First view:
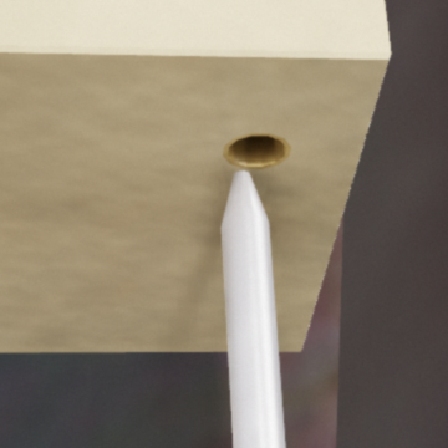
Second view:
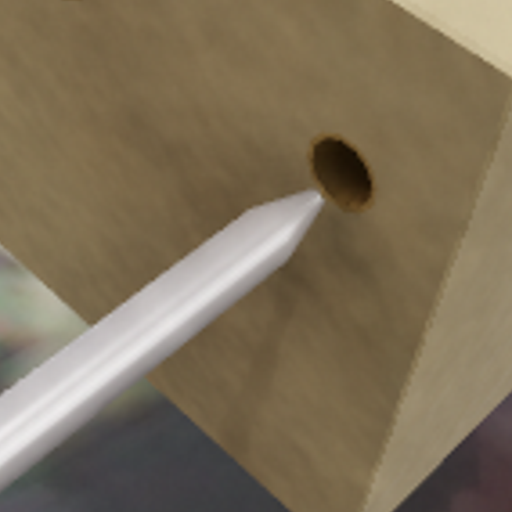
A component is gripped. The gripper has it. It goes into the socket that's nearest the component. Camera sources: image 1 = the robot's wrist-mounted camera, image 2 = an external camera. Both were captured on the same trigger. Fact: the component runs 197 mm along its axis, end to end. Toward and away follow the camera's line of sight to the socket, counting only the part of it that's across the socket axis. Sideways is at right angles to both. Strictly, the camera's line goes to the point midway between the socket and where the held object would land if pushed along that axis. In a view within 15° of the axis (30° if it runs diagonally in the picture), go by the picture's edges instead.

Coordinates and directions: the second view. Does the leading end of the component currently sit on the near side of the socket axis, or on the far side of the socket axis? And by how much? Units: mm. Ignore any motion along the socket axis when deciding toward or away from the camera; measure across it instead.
far side, 3.6 mm

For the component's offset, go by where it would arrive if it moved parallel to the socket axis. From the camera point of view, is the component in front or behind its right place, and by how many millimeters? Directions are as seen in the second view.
Behind, 3.6 mm

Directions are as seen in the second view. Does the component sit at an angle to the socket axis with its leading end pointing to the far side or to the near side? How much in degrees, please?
near side, 3°

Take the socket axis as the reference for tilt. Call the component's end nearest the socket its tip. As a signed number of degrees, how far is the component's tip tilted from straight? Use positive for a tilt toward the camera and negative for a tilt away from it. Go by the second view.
+3°

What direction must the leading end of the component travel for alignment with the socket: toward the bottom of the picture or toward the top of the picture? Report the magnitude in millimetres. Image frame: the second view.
up, 0.5 mm
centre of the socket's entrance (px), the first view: (256,151)
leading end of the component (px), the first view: (241,174)
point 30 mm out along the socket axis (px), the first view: (273,415)
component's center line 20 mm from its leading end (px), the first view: (252,349)
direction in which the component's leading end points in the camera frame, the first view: [-0.06, -0.85, 0.53]
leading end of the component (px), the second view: (315,198)
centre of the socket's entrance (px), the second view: (341,173)
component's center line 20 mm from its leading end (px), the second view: (134,338)
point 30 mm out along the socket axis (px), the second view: (38,378)
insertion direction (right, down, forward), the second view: [0.66, -0.46, 0.59]
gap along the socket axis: 0.9 mm
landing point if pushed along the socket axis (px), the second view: (322,193)
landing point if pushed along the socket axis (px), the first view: (241,167)
